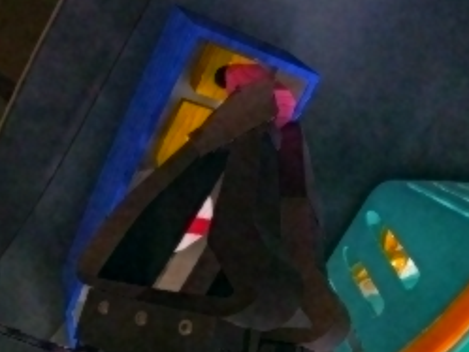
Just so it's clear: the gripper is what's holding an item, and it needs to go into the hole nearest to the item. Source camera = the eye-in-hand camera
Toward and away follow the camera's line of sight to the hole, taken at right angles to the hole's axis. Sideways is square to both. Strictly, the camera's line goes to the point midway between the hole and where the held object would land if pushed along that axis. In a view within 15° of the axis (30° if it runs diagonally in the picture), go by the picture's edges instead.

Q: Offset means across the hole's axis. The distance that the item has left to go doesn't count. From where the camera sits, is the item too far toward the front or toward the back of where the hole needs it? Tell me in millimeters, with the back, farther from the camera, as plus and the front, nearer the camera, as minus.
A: -5.2 mm
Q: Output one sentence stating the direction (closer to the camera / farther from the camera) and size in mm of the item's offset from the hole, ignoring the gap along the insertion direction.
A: The item is 5.2 mm closer to the camera.
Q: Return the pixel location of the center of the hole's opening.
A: (227, 77)
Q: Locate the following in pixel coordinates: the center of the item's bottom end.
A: (233, 71)
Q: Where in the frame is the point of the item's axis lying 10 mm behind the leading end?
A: (244, 82)
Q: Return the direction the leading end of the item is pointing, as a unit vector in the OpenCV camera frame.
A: [-0.40, -0.41, 0.82]
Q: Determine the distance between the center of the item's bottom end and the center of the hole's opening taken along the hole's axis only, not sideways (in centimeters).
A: 0.87
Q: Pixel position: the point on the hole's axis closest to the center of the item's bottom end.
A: (234, 85)
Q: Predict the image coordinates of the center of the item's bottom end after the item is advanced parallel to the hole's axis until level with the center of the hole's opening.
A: (226, 64)
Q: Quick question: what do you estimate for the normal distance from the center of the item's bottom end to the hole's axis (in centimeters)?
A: 0.63
